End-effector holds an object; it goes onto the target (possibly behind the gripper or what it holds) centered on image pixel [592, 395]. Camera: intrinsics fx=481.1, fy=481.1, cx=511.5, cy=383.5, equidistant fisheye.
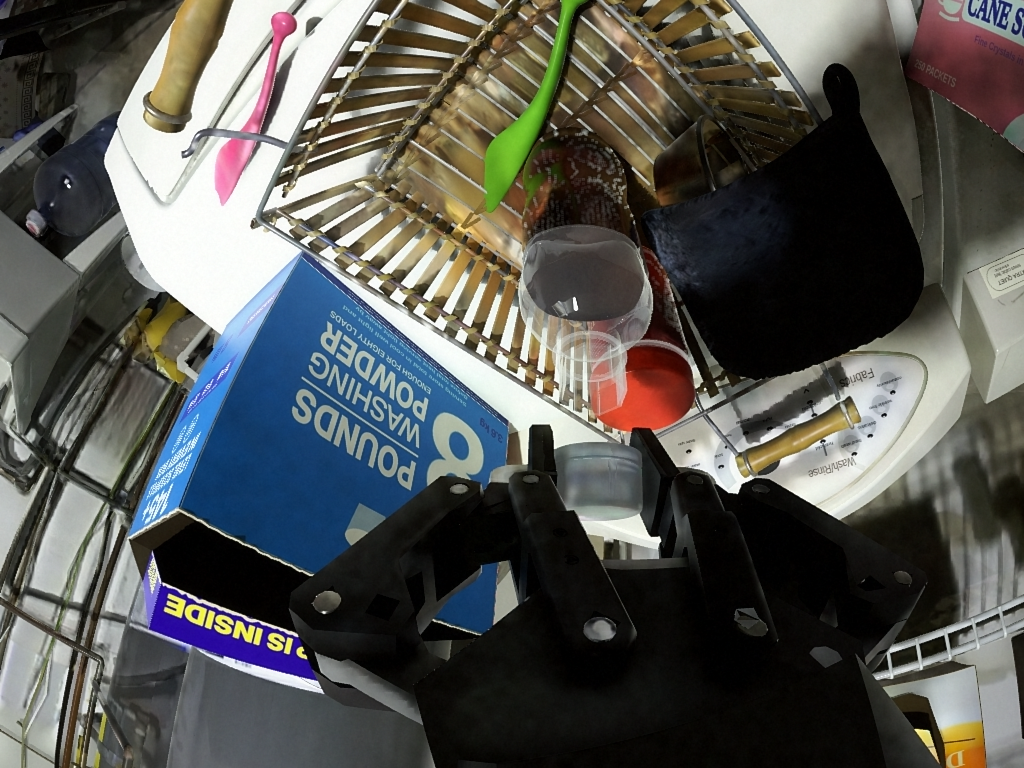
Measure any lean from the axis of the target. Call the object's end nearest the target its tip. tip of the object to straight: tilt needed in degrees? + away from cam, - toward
+14°

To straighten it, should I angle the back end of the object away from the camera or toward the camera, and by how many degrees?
Toward the camera, 14 degrees

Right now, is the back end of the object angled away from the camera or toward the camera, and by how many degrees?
Away from the camera, 14 degrees

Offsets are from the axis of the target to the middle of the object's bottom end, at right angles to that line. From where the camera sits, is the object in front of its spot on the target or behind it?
in front

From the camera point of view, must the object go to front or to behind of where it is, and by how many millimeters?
To behind, 7 mm

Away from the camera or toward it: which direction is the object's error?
Toward the camera.
